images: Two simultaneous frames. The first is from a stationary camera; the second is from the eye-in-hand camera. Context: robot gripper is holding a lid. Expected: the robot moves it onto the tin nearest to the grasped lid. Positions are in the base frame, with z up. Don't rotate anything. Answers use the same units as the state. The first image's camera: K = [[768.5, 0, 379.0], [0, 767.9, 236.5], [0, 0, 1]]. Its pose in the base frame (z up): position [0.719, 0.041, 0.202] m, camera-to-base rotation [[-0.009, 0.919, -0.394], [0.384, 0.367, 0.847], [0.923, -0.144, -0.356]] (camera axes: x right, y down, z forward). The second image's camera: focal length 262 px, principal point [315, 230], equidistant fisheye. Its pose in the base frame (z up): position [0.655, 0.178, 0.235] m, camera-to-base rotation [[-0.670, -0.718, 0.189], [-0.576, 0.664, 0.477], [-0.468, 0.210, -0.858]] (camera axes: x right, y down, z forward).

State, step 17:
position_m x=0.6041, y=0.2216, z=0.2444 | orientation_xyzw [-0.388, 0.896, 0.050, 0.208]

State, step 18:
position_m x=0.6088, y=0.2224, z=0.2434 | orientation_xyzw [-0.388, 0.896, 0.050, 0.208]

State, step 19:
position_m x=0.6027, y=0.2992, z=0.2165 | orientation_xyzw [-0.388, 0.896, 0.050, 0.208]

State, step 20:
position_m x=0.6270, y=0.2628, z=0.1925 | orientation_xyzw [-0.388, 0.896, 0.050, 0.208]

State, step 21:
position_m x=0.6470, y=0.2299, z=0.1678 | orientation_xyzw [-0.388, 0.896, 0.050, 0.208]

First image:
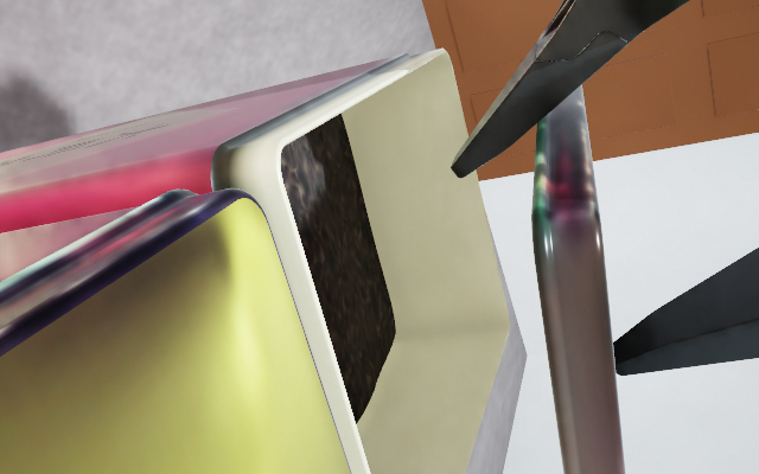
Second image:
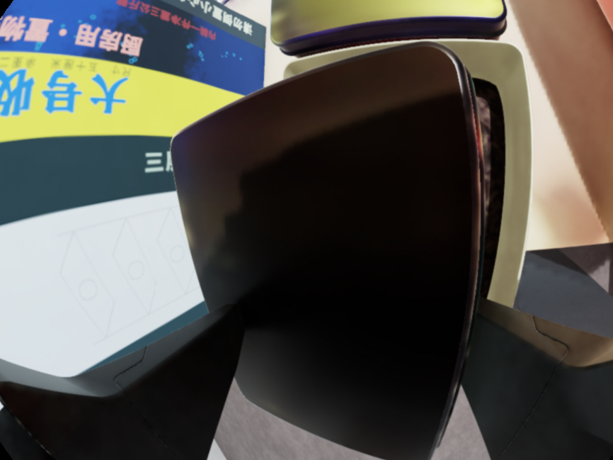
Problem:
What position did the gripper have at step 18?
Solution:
x=0.6088, y=0.2224, z=0.2434
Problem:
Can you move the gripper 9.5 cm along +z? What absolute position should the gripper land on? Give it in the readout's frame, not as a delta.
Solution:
x=0.6470, y=0.2299, z=0.2628
